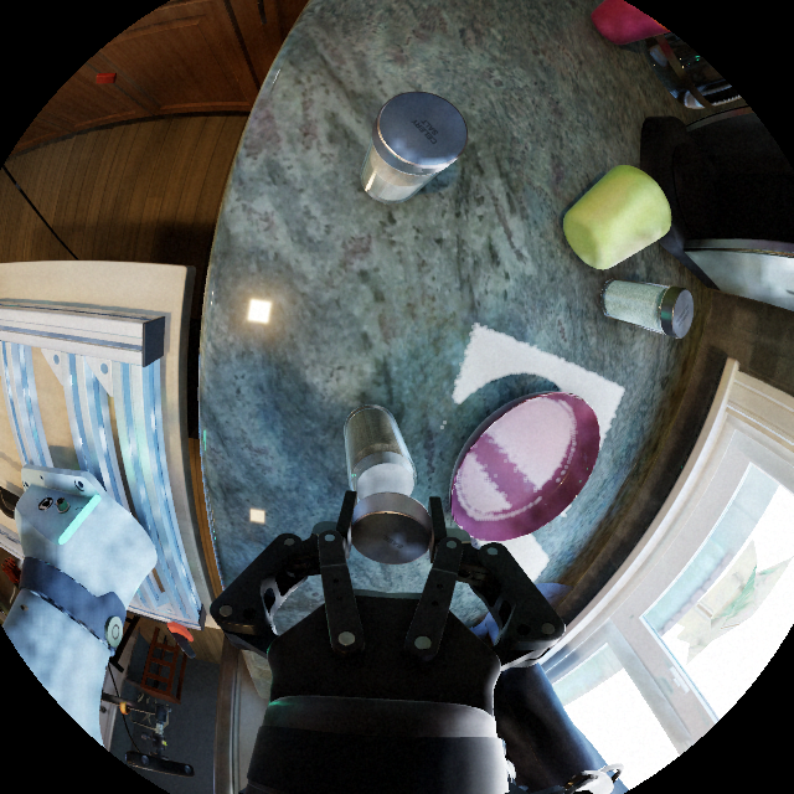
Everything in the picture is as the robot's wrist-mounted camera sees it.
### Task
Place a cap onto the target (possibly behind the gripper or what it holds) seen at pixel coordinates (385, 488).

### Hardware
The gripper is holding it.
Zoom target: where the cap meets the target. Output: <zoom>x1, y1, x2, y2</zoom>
<zoom>270, 430, 440, 600</zoom>
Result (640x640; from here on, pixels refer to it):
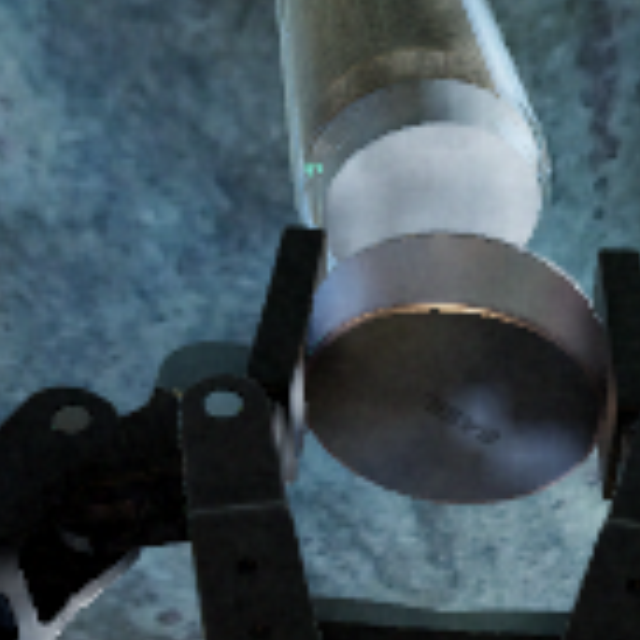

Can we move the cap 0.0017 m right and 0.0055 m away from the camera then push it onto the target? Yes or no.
No. That move goes the wrong way. Tilt the cap's tail end 15° right and 4° away from the camera, pivoting on its leading end. Move the cap 0.0017 m right and 0.0055 m toward the camera. Then slide it straight on.

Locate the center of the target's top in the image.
(432, 219)

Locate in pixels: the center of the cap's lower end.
(455, 342)

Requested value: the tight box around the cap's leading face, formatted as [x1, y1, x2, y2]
[308, 229, 603, 438]

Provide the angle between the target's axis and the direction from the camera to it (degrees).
40°

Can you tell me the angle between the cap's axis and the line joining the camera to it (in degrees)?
44°

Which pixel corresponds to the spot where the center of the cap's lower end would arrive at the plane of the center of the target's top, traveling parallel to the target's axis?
(429, 245)

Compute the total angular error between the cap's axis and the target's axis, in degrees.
15°
